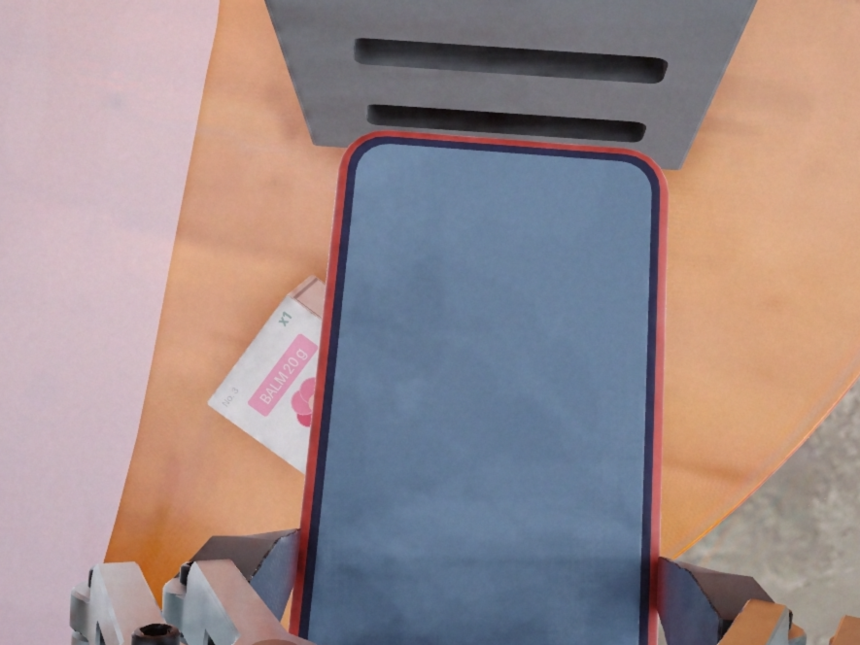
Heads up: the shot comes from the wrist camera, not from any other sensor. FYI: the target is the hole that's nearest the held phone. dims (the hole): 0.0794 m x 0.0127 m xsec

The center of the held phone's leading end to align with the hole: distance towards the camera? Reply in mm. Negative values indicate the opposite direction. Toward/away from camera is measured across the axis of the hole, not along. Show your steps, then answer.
Leading end at [505, 145], hole at [508, 61]
Gap along the axis ≈ 26.1 mm
Pushed straight in, it lands at [512, 47]
Its miss has a component of 13.5 px closer to the camera
Scale that way ≈ 2.13 px/mm
Offset = 13.5 / 2.13 = 6.3 mm
=> -6.3
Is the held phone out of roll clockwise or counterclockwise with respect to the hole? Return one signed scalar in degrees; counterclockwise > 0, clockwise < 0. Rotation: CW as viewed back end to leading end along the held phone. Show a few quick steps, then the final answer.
Across its leading end, its midline runs from [367, 135] to [643, 155]
Matched to the hole, that would run from [367, 136] to [644, 154]
So it's rolled about 1° clockwise
=> -1
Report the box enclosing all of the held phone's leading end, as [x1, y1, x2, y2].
[366, 125, 647, 165]
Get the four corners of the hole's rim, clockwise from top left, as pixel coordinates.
[348, 36], [670, 58], [661, 84], [354, 63]
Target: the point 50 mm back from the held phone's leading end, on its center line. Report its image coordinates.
[492, 345]
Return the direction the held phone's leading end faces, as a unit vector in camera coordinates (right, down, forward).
[0.07, -0.97, 0.24]
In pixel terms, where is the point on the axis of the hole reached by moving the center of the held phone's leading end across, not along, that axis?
[501, 156]
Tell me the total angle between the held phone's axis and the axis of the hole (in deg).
1°
